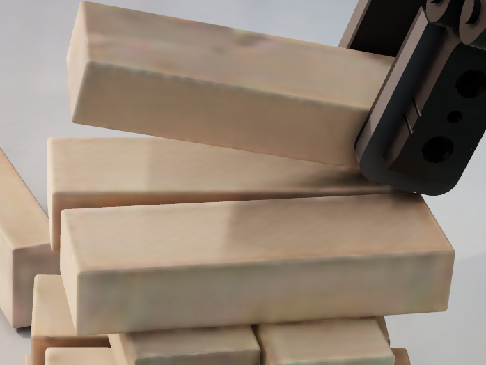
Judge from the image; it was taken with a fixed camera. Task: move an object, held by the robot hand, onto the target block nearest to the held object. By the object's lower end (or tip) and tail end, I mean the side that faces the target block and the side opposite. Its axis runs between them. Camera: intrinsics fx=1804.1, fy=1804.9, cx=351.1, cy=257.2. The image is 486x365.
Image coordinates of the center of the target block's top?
(229, 162)
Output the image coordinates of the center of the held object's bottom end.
(246, 120)
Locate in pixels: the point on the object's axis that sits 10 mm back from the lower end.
(259, 80)
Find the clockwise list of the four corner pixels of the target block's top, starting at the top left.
(45, 134), (393, 135), (417, 191), (49, 192)
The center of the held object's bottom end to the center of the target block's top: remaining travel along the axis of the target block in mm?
9.9 mm
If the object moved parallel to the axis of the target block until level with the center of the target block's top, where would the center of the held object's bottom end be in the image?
(243, 162)
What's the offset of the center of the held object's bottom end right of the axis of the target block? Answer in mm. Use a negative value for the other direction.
2.8
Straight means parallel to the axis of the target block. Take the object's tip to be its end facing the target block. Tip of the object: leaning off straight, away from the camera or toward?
Away
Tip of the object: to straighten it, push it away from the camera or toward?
Toward
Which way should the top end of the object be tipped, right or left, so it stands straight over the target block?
It should be tipped left.
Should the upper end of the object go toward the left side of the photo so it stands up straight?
Yes
